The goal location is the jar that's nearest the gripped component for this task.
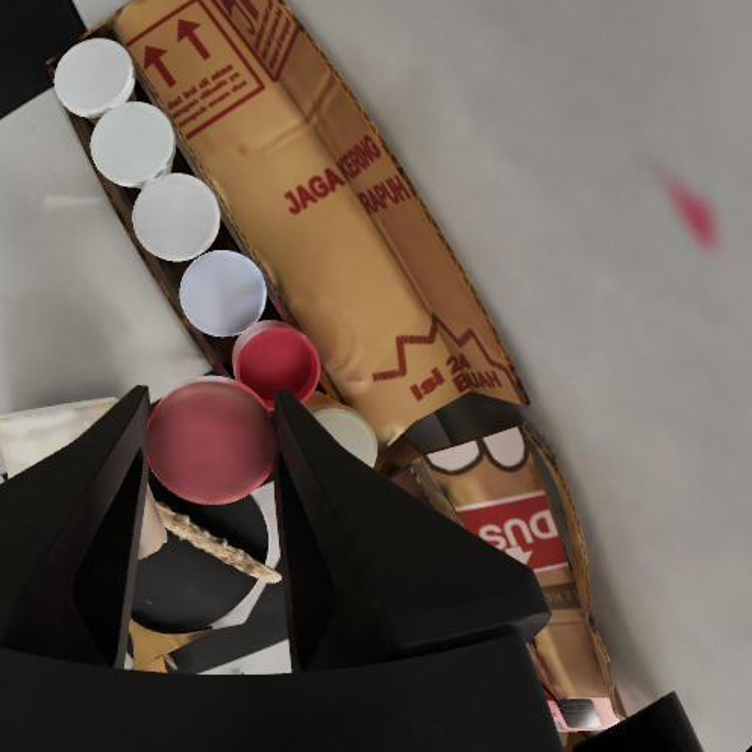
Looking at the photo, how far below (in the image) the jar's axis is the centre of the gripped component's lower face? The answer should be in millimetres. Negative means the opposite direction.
12.1
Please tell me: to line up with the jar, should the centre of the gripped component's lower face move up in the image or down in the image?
up
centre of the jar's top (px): [278, 370]
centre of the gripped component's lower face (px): [211, 435]
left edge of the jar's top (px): [235, 370]
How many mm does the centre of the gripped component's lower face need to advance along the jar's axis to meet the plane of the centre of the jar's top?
Unclear from nearly end-on: probably 17 to 32 mm. A side view would settle it.
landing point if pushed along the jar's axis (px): [213, 410]
